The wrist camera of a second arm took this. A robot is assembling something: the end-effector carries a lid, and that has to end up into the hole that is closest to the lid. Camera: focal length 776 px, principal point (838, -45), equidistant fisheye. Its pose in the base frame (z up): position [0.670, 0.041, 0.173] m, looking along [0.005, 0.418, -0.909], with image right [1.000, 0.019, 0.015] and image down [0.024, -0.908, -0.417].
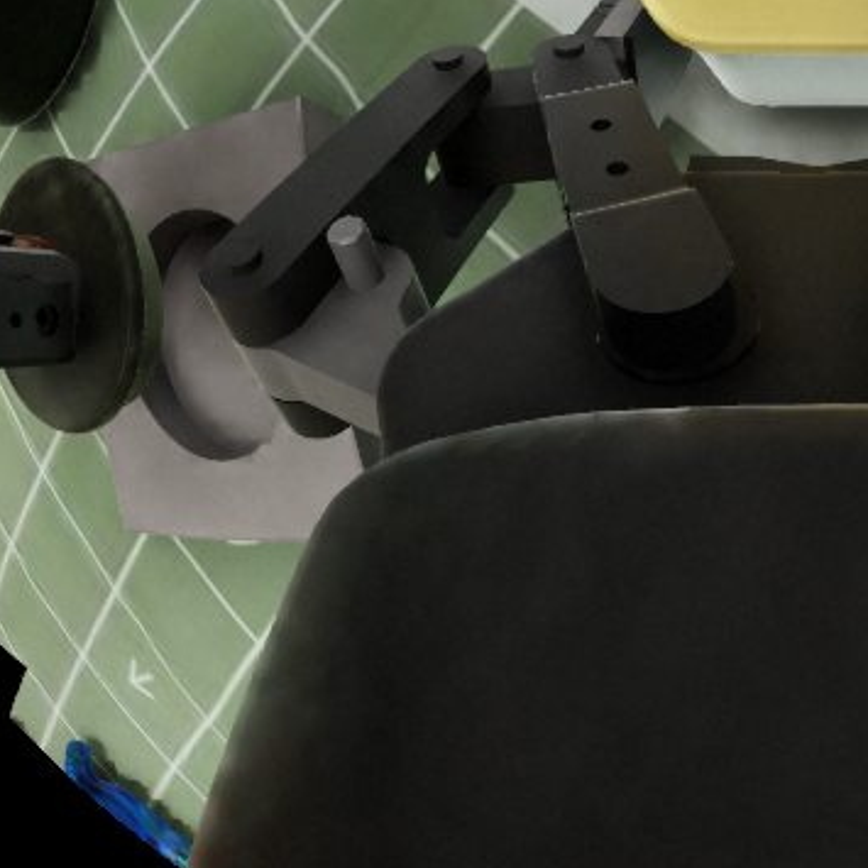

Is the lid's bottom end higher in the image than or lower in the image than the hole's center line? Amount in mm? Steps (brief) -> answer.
Leading end at (95, 300), hole at (198, 334)
Gap along the axis ≈ 27.9 mm
Pushed straight in, it lands at (175, 309)
Its miss has a component of 23.1 px up in the image
Scale that way ≈ 4.01 px/mm
Offset = 23.1 / 4.01 = 5.8 mm
Answer: higher, 5.8 mm

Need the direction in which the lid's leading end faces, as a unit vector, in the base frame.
[-0.04, -0.01, -1.00]

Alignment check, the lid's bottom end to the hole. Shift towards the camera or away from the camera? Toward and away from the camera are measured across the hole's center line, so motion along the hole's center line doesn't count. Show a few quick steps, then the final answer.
Leading end at (95, 300), hole at (198, 334)
Gap along the axis ≈ 27.9 mm
Pushed straight in, it lands at (175, 309)
Its miss has a component of 21.6 px away from the camera
Scale that way ≈ 2.58 px/mm
Offset = 21.6 / 2.58 = 8.4 mm
Answer: towards

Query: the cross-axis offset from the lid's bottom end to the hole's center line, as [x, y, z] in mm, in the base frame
[9.3, -4.0, 0.0]

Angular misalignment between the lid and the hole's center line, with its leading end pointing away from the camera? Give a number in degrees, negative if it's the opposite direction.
2
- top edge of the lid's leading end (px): (96, 192)
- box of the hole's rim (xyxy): [123, 208, 291, 461]
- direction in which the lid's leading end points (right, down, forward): [-0.06, 0.43, 0.90]
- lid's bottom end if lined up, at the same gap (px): (117, 328)
